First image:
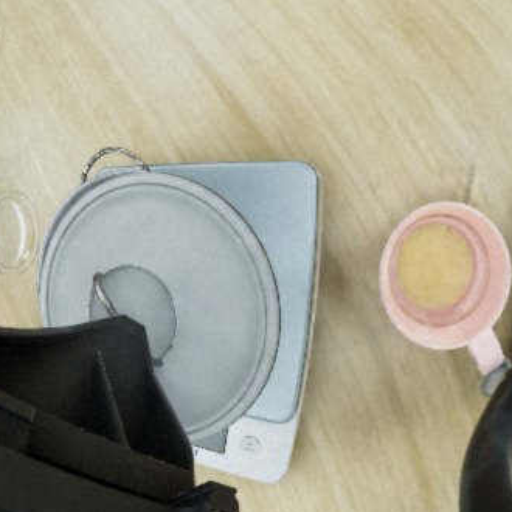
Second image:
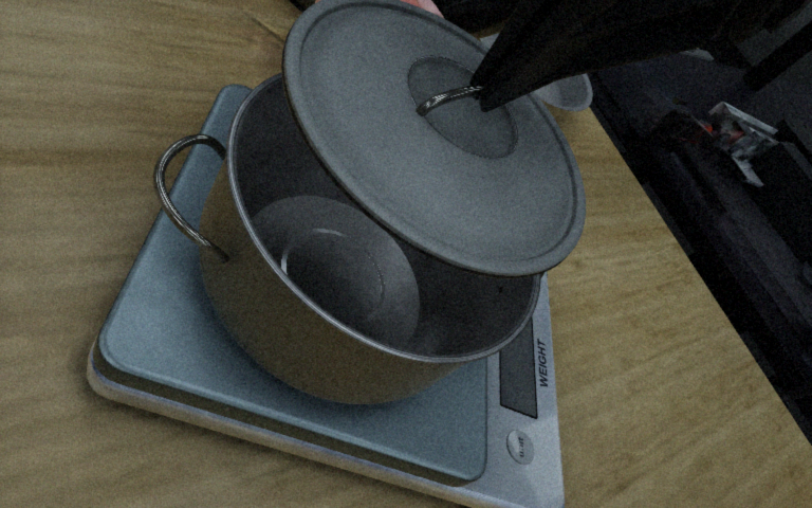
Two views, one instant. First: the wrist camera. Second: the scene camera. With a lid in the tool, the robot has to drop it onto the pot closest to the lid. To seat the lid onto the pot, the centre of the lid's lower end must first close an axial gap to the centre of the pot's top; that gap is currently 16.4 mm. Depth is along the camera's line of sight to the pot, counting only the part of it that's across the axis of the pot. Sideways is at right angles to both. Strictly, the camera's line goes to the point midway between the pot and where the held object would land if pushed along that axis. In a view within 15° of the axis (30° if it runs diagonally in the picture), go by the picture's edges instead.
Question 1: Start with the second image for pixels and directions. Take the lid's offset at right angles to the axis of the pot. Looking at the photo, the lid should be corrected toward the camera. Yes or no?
Yes

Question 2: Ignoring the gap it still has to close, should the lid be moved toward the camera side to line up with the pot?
Yes

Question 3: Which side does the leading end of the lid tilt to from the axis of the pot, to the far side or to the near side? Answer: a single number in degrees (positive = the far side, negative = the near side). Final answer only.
1
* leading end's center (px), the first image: (144, 313)
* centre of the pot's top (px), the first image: (121, 291)
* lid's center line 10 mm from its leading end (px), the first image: (131, 317)
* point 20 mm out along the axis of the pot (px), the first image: (96, 296)
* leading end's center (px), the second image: (445, 128)
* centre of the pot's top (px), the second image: (403, 196)
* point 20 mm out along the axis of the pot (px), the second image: (435, 160)
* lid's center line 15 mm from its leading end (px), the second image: (470, 99)
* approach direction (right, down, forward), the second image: [-0.51, 0.52, 0.69]
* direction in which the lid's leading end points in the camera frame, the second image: [-0.50, 0.51, 0.70]
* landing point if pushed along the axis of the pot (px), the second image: (421, 158)
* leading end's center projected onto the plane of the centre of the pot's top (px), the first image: (162, 307)
